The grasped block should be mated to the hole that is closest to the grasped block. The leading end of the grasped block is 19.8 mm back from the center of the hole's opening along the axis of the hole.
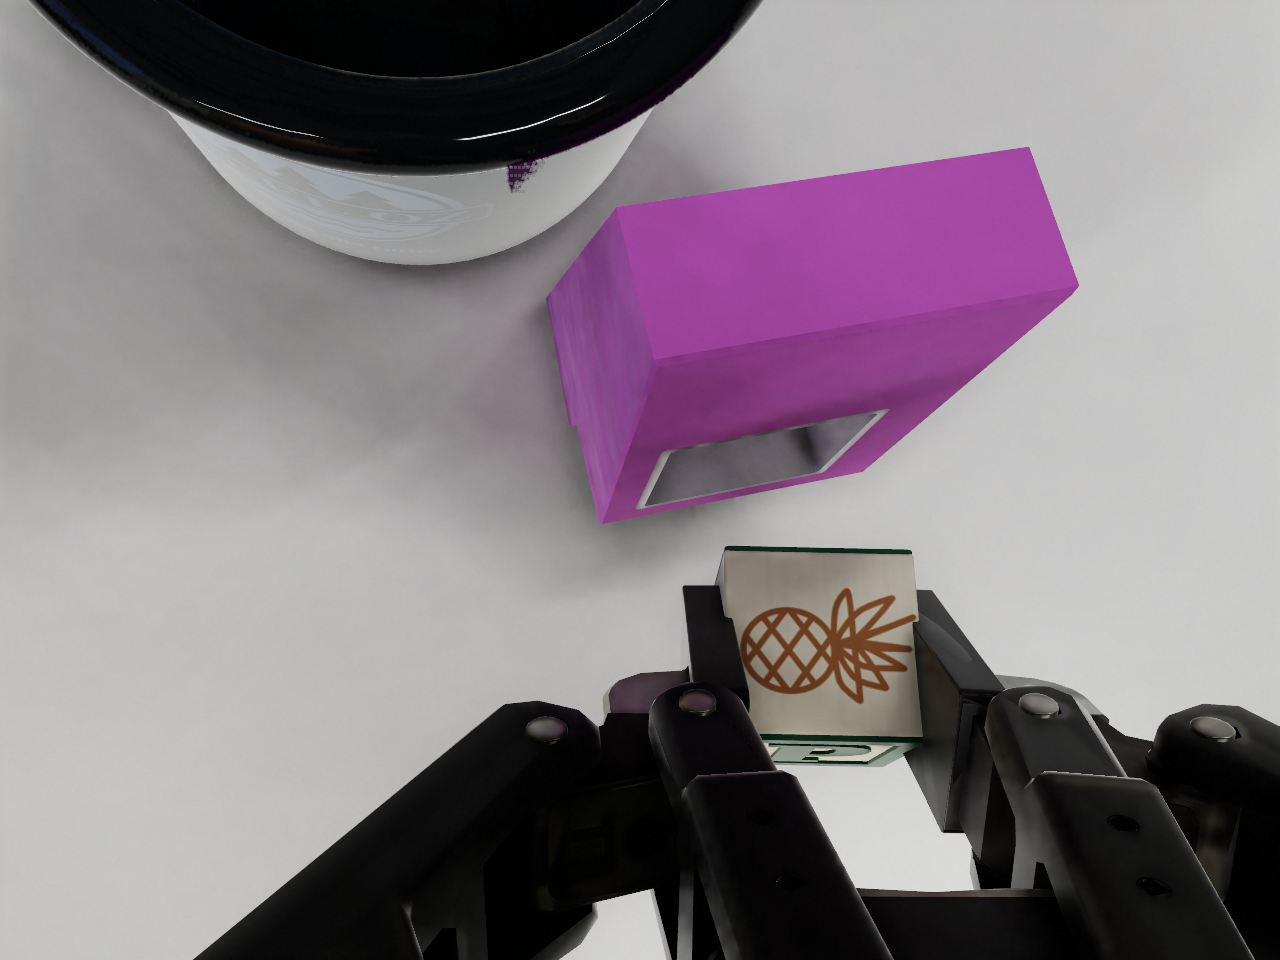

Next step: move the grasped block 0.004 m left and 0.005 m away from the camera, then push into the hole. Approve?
Not yet. That move goes the wrong way. Tilt the grasped block's back end 12° right and 11° away from the camera, pivoting on its leading end. Roll it 5° clockwise, as seen from its back end. Shift the grasped block 0.004 m left and 0.005 m toward the camera. Then guide it straight in.

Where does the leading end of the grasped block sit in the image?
(804, 574)

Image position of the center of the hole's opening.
(752, 463)

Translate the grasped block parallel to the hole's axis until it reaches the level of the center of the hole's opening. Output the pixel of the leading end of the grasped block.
(774, 464)
